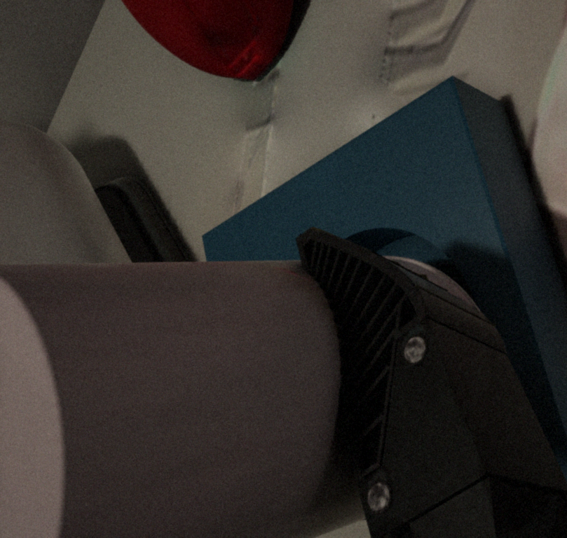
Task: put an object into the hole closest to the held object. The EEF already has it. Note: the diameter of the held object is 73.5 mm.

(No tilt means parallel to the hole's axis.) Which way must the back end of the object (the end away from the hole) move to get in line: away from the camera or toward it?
Away from the camera
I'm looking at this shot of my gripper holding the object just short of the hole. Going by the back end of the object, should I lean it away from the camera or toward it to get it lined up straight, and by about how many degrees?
Away from the camera, 5.9°
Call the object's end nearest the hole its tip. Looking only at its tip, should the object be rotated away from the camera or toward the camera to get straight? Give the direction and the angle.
Toward the camera, 5.9°
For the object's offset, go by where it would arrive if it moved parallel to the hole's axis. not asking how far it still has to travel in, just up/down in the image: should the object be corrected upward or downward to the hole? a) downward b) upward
b
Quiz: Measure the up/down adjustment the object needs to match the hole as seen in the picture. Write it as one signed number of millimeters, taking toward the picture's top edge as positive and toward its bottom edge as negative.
+9 mm
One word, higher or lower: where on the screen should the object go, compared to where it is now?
higher
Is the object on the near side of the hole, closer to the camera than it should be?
Yes
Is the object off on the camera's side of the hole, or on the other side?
the camera's side
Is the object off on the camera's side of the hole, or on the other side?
the camera's side
